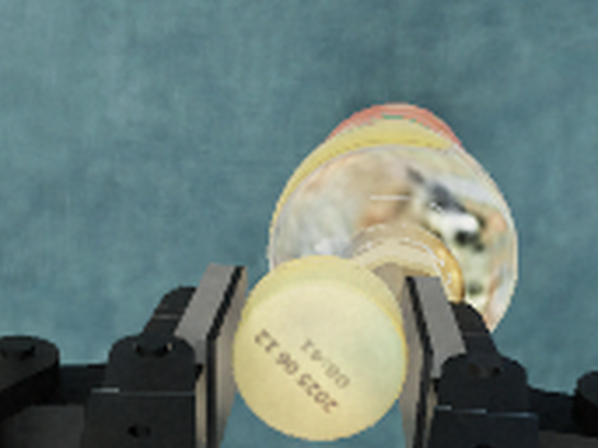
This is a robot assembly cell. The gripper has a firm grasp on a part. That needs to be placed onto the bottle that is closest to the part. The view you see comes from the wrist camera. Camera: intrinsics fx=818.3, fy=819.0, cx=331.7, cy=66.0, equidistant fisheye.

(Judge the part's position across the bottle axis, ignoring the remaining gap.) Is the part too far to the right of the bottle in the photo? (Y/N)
N
